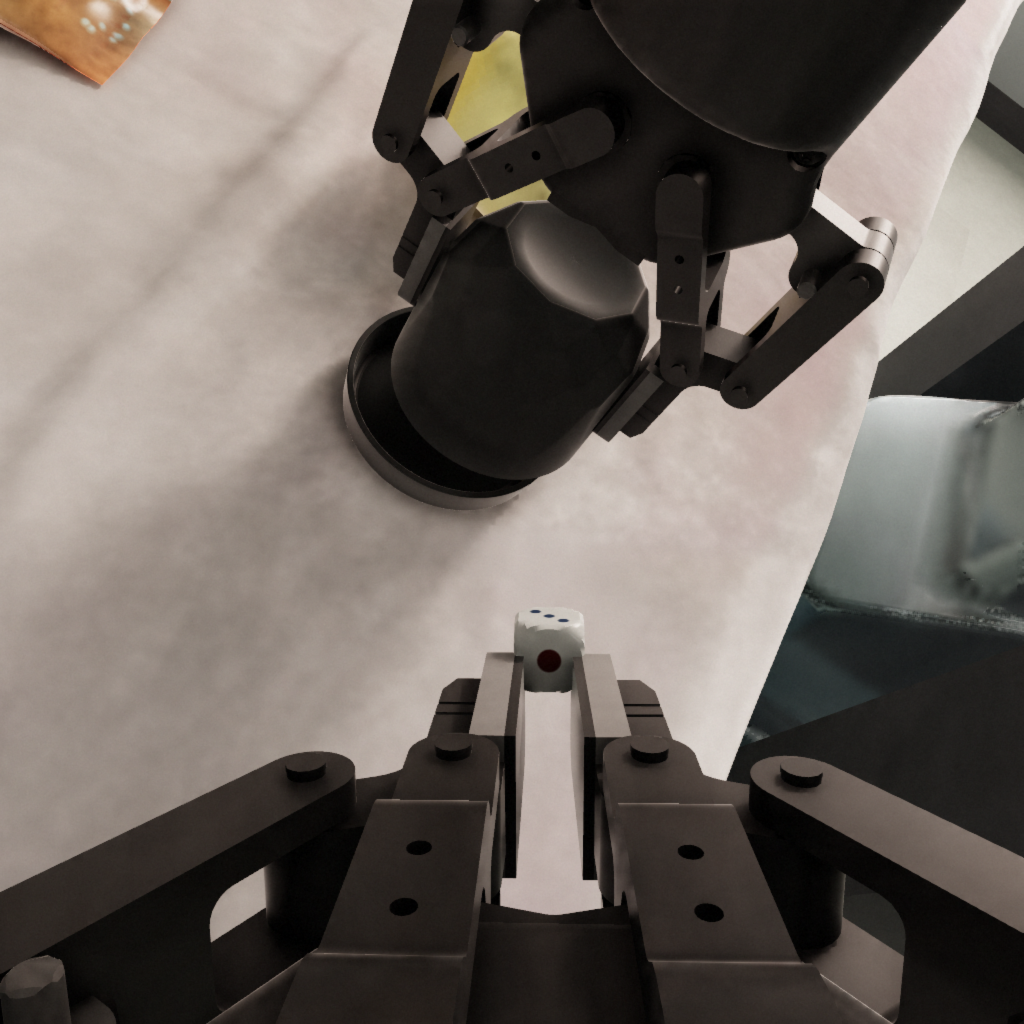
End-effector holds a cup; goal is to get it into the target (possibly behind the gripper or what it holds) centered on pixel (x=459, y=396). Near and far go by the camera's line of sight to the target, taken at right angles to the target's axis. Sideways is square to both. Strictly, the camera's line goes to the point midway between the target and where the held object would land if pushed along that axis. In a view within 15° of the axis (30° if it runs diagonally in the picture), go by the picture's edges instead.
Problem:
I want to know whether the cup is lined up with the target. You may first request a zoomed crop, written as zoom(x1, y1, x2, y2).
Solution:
zoom(220, 90, 710, 580)
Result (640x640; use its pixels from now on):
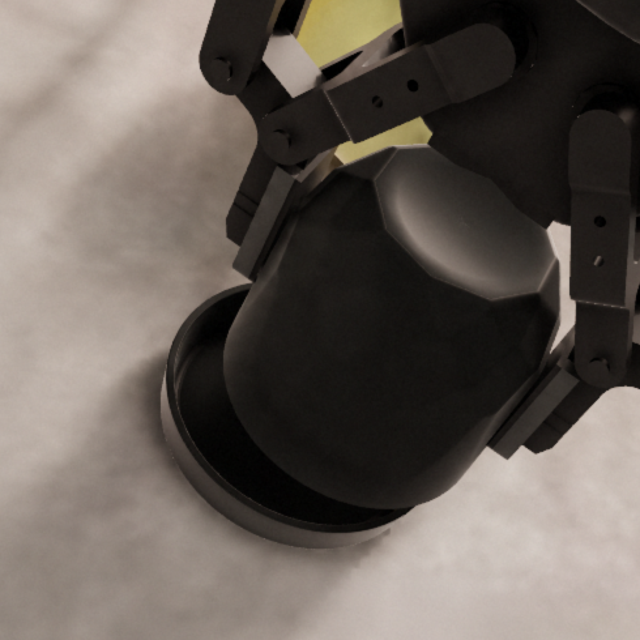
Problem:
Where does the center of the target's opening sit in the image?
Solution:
x=312, y=400
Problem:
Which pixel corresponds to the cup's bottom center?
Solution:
x=355, y=390
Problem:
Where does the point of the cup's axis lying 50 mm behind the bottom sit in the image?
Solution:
x=433, y=270
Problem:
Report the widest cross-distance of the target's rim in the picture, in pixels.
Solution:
281 px
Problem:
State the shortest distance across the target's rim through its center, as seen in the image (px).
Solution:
217 px
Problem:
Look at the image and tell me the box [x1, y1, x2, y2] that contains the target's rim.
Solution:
[175, 286, 438, 522]
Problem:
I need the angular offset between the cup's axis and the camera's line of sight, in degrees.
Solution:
43°
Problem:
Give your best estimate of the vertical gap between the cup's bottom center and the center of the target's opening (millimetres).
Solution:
10.1 mm
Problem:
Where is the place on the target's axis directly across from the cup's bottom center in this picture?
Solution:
x=324, y=380
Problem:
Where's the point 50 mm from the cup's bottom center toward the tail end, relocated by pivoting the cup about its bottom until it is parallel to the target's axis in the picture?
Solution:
x=431, y=275
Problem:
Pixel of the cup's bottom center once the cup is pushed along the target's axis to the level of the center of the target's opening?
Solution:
x=342, y=410
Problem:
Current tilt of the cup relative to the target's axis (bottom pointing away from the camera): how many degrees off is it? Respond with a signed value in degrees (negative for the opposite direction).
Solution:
-3
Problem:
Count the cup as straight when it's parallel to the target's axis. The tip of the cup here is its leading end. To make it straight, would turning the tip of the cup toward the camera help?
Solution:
No
